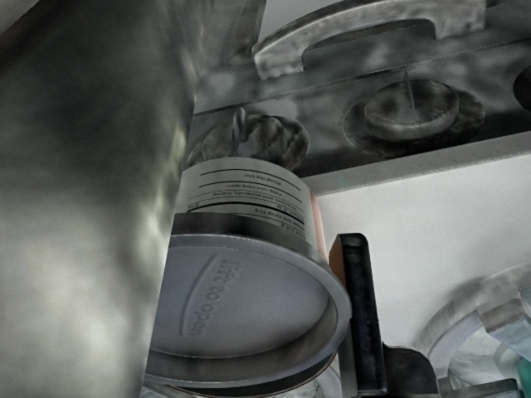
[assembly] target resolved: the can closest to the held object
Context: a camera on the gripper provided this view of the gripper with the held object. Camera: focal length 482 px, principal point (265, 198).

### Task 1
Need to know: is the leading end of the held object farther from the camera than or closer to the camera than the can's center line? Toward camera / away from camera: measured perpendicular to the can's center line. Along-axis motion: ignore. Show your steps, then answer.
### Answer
Leading end at (209, 297), can at (233, 345)
Gap along the axis ≈ 9.9 mm
Pushed straight in, it lands at (212, 266)
Its miss has a component of 77.4 px closer to the camera
Scale that way ≈ 2.21 px/mm
Offset = 77.4 / 2.21 = 35.0 mm
So: closer
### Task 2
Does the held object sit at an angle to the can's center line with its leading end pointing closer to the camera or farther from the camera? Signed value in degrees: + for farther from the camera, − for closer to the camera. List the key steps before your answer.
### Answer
If it were straight, the held object would be seen about 52° from end-on
It's seen about 57° from end-on
Its tail end leans 57 - 52 = 5° farther from the camera, so its leading end points closer to the camera
So: -5
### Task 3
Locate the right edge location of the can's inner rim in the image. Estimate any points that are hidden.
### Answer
(334, 348)
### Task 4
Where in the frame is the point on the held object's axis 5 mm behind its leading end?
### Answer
(208, 315)
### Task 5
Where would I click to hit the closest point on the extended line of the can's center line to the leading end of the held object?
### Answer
(232, 375)
